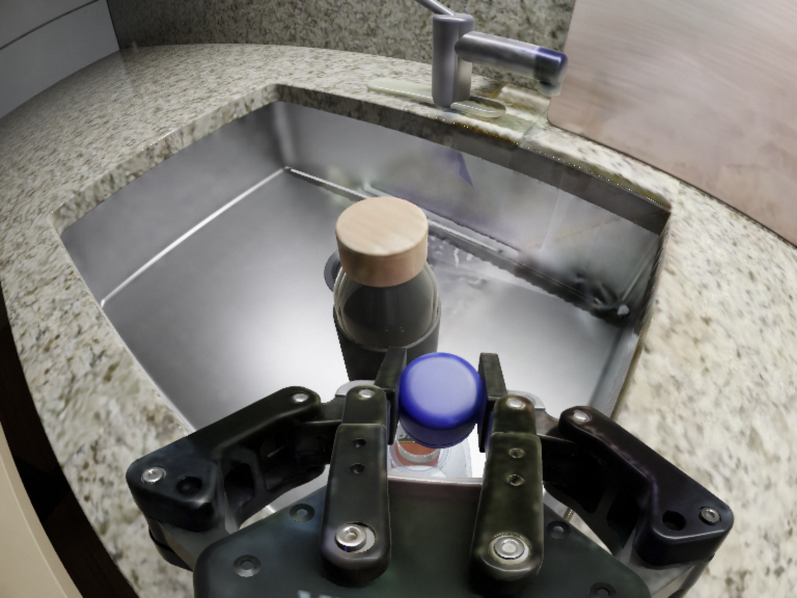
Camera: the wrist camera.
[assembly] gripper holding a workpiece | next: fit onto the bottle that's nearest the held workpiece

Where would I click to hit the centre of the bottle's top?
(420, 433)

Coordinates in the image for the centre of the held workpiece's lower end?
(438, 411)

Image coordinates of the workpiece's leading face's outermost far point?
(441, 376)

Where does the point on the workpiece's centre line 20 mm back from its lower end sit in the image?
(440, 388)

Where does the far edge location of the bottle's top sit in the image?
(423, 409)

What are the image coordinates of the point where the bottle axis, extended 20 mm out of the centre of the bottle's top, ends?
(421, 417)

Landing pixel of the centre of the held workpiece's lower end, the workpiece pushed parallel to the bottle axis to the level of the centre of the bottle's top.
(433, 441)

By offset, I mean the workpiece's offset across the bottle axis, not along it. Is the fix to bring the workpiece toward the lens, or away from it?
Away from the lens, 3.5 mm.

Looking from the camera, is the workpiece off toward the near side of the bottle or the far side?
Near side

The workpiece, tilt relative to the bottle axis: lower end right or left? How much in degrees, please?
Right, 1.3 degrees

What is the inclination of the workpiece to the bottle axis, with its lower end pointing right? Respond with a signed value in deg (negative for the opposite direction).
+1.3

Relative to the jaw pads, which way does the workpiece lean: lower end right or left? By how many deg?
0.0 degrees
